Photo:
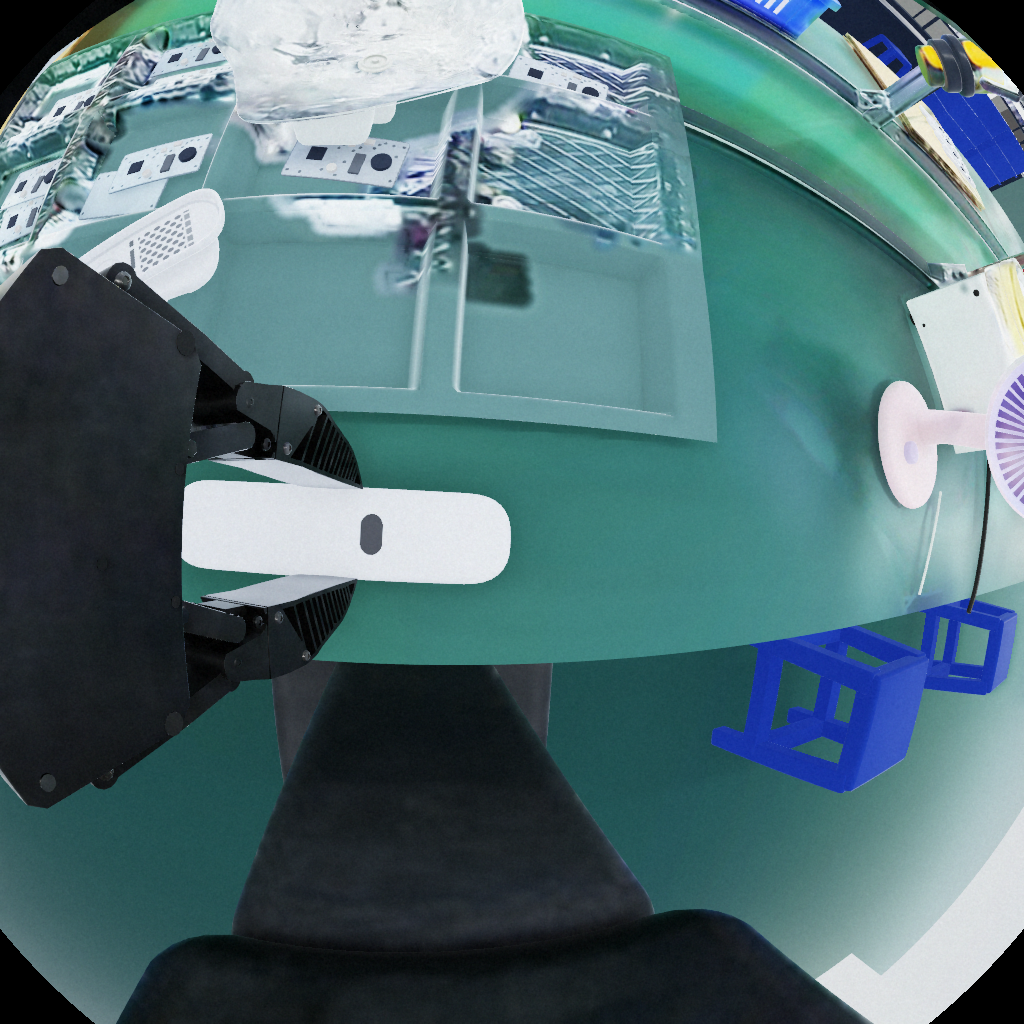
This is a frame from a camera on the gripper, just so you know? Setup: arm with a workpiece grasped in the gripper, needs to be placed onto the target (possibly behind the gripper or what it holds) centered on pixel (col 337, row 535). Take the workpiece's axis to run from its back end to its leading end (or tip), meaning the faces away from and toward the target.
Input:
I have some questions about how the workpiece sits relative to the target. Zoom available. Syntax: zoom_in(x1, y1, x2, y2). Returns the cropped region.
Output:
zoom_in(0, 310, 600, 910)
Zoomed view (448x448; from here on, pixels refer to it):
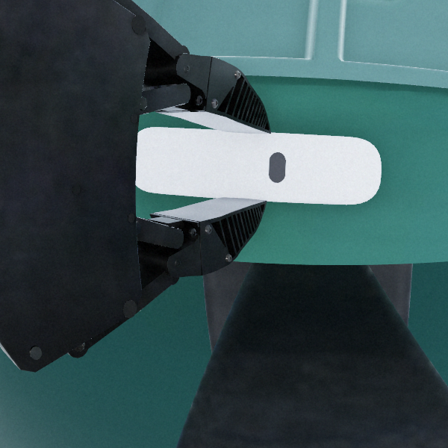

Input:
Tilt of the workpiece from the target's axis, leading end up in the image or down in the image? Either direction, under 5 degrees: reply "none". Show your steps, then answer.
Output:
Leading end at (247, 165)
10 mm back along its center line: (243, 165)
If it were straight, that would be at (244, 166)
The difference has a component of 0.4 px up in the image
At about 1.86 px/mm, that's 0.4 / 1.86 = 0.2 mm
Its back end leans asin(0.2 / 10) = 1° that way, so its leading end points down in the image
Answer: none

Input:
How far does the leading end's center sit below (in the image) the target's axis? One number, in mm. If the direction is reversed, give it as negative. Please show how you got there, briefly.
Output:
Leading end at (247, 165), target at (252, 168)
Gap along the axis ≈ 2.2 mm
Pushed straight on, it lands at (247, 165)
Its miss has a component of 2.5 px up in the image
Scale that way ≈ 1.75 px/mm
Offset = 2.5 / 1.75 = 1.4 mm
Answer: -1.4

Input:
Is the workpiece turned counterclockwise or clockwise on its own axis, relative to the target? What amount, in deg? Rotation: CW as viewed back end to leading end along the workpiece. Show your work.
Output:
Across its leading end, its midline runs from (246, 199) to (249, 131)
Matched to the target, that would run from (246, 199) to (249, 131)
So it's rolled about 0°
Answer: 0 degrees
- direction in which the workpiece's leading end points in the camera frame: [-0.21, 0.03, 0.98]
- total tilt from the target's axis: 2 degrees
